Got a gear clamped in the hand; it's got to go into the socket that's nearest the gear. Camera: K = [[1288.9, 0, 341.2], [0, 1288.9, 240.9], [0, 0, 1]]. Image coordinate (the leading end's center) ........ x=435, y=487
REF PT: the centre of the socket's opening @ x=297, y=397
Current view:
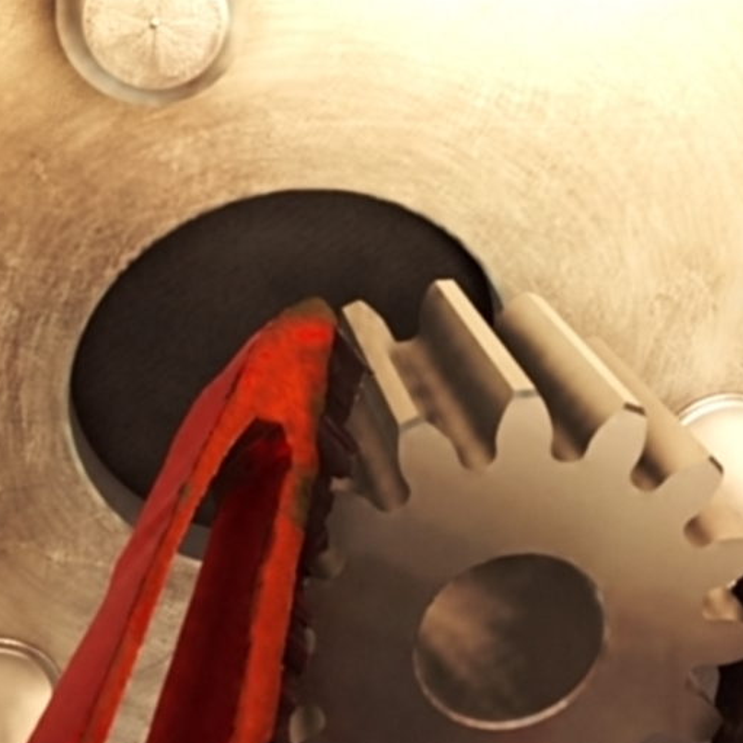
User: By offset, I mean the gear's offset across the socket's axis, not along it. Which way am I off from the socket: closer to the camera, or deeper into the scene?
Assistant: Closer to the camera.
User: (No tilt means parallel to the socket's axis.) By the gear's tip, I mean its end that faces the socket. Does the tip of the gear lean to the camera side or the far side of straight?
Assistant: It leans to the far side, by 9°.
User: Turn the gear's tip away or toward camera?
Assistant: toward
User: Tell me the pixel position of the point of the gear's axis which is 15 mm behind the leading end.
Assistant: x=477, y=571
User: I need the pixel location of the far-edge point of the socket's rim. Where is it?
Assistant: x=357, y=559
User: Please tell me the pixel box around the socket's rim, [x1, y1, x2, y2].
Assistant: [67, 190, 513, 574]
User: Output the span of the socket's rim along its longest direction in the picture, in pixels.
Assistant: 452
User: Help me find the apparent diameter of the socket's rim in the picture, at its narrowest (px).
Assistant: 372
